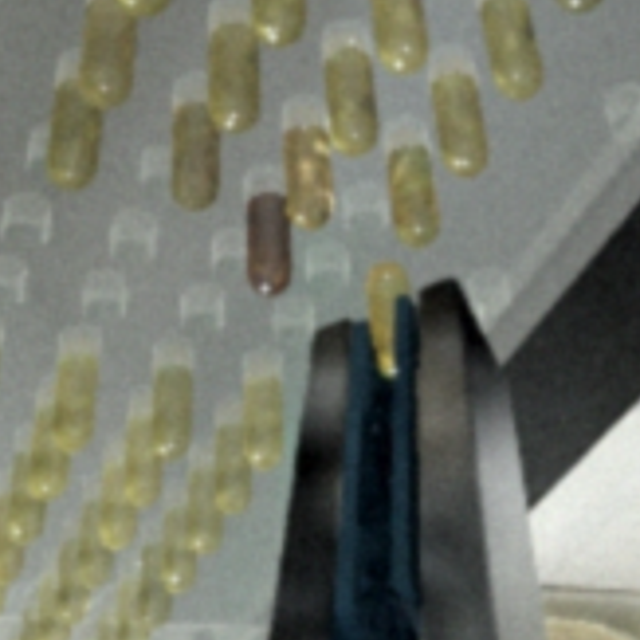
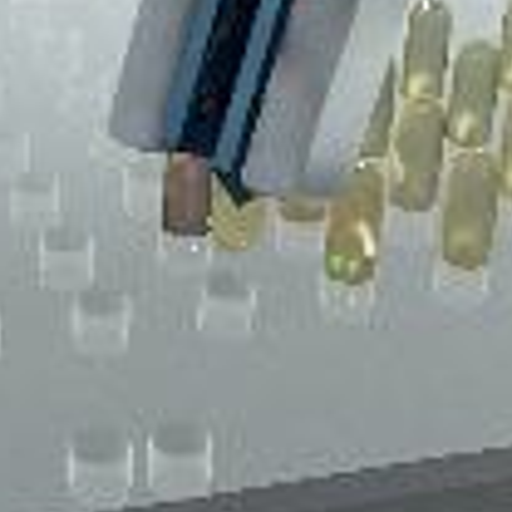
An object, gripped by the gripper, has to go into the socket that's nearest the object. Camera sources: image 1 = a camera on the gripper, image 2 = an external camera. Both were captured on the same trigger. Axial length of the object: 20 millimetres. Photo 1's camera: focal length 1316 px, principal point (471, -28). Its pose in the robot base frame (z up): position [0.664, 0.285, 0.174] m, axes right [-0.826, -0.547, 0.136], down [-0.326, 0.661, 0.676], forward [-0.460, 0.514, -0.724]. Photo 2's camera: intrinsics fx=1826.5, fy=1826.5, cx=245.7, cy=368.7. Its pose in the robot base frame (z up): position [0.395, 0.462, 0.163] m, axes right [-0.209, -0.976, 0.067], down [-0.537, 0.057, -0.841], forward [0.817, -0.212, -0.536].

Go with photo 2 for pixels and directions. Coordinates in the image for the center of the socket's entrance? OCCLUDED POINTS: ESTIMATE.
(228, 286)
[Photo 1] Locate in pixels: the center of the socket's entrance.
(367, 223)
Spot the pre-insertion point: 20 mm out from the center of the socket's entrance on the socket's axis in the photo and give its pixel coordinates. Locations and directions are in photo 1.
(378, 342)
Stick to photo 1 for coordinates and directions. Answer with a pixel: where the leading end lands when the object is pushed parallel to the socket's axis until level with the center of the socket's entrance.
(381, 231)
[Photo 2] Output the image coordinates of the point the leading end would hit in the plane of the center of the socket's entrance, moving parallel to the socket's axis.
(226, 299)
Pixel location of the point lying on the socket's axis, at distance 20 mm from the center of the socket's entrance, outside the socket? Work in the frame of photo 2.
(239, 130)
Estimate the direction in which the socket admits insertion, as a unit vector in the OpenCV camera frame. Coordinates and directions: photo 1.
[-0.14, -0.68, 0.72]
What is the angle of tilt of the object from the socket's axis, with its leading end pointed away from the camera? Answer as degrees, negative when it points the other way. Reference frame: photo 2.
-6
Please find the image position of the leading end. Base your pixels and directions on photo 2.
(229, 250)
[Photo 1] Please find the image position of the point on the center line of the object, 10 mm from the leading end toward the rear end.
(392, 319)
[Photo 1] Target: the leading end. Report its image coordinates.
(385, 267)
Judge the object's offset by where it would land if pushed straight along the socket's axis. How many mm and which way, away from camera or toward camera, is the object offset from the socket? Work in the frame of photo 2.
3.1 mm toward the camera.
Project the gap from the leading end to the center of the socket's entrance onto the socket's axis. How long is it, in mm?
6.4 mm
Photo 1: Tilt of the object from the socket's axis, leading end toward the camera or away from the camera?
away
